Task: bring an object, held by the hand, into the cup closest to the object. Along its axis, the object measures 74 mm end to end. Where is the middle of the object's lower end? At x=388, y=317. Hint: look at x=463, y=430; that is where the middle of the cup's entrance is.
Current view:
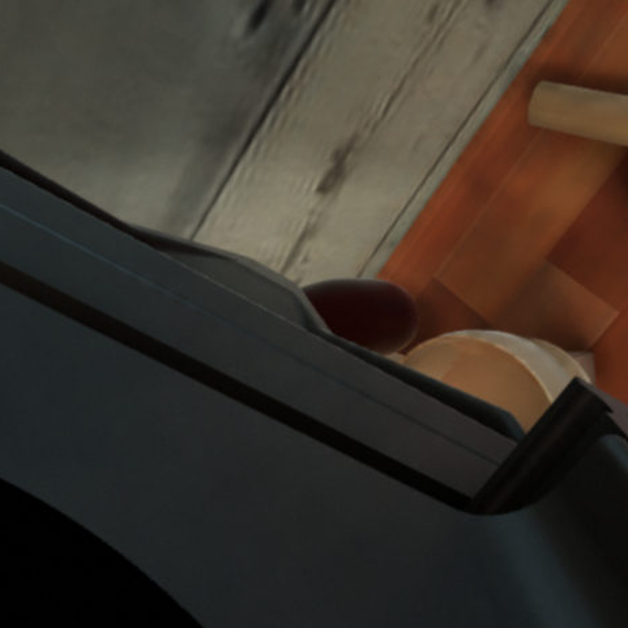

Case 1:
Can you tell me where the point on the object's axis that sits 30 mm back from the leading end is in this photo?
x=324, y=319
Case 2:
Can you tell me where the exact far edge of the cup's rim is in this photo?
x=385, y=441
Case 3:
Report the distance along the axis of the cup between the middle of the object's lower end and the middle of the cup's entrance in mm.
14 mm
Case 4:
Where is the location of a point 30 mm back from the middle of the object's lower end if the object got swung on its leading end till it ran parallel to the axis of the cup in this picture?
x=325, y=319
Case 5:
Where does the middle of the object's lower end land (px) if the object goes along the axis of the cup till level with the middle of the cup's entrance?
x=412, y=316
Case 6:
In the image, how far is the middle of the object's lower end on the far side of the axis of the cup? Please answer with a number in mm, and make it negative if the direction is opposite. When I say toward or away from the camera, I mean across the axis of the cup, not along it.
6
